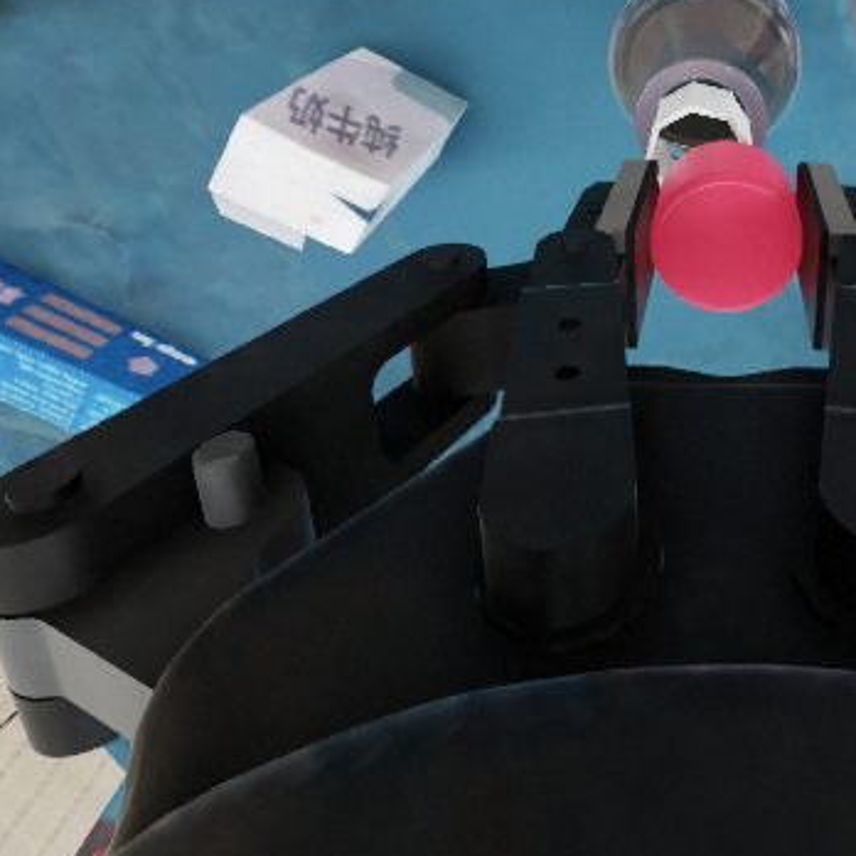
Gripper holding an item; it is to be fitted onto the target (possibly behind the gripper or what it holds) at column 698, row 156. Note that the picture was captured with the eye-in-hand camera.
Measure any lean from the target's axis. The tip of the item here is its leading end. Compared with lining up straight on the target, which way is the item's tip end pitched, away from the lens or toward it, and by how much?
Away from the lens, 3.9°

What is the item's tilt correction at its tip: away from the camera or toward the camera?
The tip needs 3.9° toward the camera.

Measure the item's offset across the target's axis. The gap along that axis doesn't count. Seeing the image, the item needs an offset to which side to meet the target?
The left

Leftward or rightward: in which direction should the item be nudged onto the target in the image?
Leftward

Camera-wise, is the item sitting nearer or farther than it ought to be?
farther

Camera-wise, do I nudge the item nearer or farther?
nearer
